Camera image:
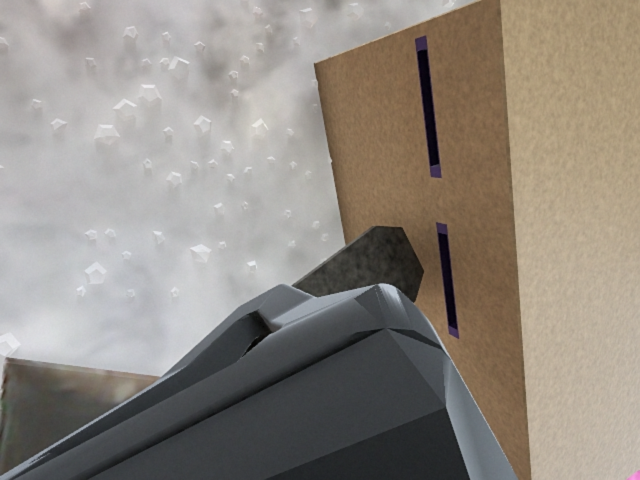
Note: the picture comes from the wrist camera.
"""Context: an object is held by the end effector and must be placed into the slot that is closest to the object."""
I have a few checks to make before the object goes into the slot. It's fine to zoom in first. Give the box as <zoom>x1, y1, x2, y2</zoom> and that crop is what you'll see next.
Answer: <zoom>230, 110, 540, 420</zoom>
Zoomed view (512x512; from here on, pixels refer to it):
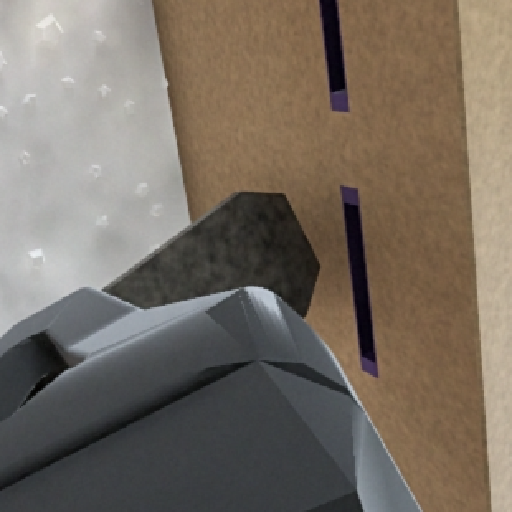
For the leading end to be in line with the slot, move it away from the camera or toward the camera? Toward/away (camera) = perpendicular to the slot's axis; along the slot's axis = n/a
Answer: Toward
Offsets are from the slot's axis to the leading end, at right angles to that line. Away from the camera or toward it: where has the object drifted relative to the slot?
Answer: Away from it
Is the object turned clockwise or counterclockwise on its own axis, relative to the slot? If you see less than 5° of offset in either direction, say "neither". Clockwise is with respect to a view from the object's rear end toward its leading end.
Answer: Counterclockwise
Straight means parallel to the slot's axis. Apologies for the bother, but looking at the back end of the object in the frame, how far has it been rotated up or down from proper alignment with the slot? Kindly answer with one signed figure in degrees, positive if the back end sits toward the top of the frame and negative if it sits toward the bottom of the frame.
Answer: -18°
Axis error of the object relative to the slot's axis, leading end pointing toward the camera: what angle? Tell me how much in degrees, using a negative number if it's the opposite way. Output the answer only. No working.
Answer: -3
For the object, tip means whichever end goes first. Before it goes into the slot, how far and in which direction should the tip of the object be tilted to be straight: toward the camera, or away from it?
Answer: 3° toward the camera
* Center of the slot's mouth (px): [359, 284]
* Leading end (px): [299, 230]
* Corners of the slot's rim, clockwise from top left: [343, 202], [358, 205], [375, 363], [361, 356]
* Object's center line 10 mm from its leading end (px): [264, 260]
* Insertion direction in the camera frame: [0.88, -0.28, 0.38]
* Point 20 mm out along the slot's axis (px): [270, 320]
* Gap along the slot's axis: 6 mm
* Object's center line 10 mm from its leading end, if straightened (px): [254, 246]
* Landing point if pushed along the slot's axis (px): [323, 221]
